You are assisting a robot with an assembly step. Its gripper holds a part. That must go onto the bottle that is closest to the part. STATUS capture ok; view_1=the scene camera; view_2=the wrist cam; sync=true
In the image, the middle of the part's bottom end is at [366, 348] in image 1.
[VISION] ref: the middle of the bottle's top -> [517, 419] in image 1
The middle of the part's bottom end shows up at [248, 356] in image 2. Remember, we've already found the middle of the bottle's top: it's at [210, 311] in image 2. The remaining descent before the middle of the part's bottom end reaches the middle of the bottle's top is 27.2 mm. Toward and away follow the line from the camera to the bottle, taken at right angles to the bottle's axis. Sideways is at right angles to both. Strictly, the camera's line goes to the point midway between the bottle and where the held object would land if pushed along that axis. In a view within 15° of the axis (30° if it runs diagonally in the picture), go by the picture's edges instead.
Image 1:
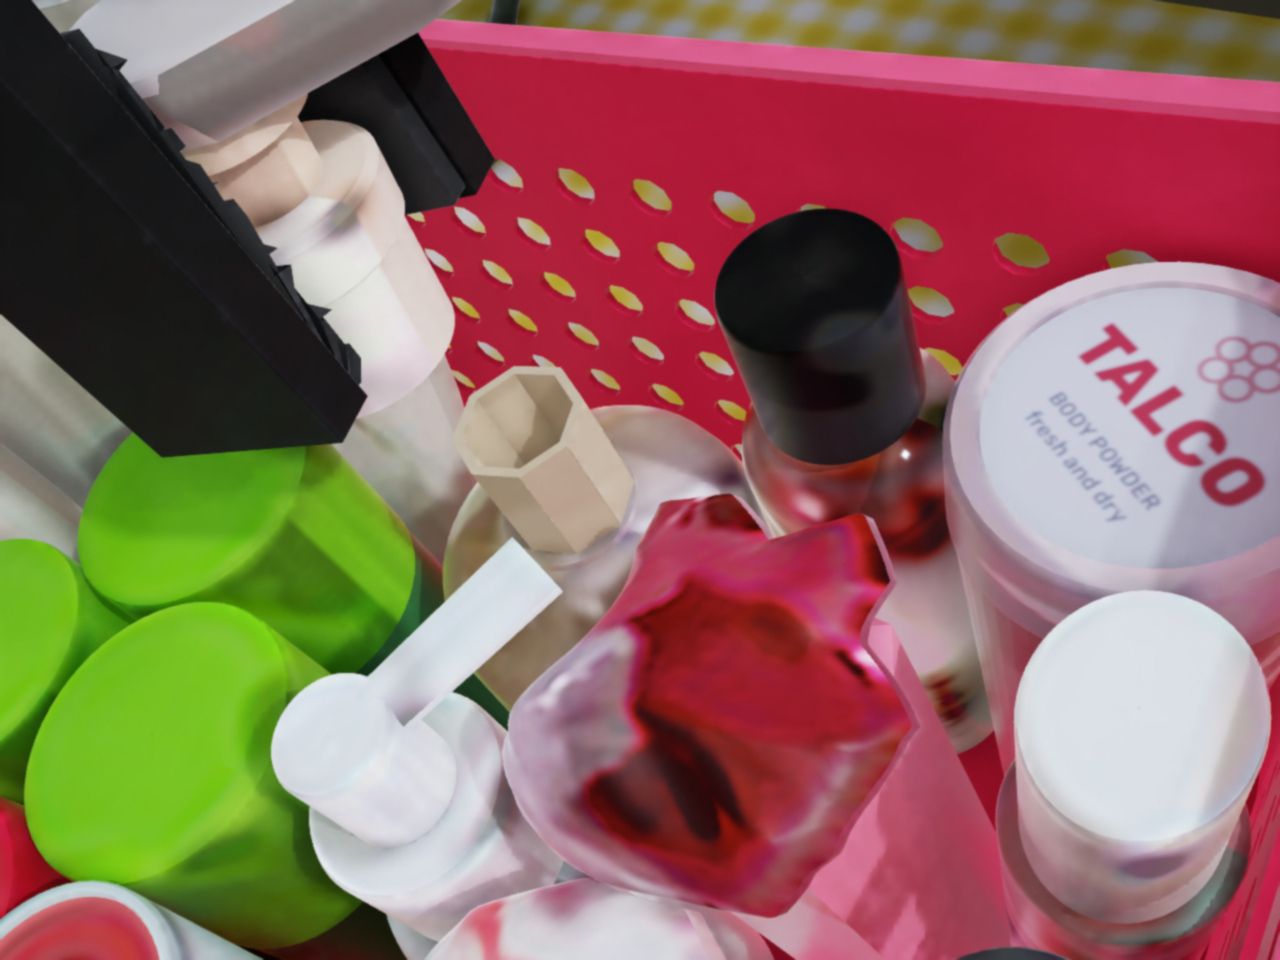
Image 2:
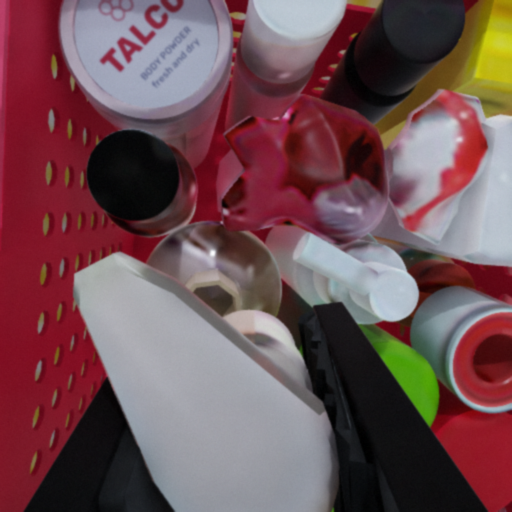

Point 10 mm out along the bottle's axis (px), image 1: [487, 377]
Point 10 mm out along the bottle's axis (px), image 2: [210, 319]
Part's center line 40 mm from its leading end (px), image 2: [253, 452]
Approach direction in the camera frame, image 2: [-0.12, -0.12, 0.99]
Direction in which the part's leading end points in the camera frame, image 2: [-0.03, -0.13, 0.99]
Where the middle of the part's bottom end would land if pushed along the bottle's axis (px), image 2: [239, 325]
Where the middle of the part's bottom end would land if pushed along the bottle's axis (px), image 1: [463, 467]
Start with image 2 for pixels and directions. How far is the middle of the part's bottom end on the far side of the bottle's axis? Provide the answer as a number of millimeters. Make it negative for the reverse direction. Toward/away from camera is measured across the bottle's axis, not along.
6.3
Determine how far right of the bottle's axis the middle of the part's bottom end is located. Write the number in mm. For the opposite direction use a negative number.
8.0
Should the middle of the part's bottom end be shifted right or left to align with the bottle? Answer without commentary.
Left
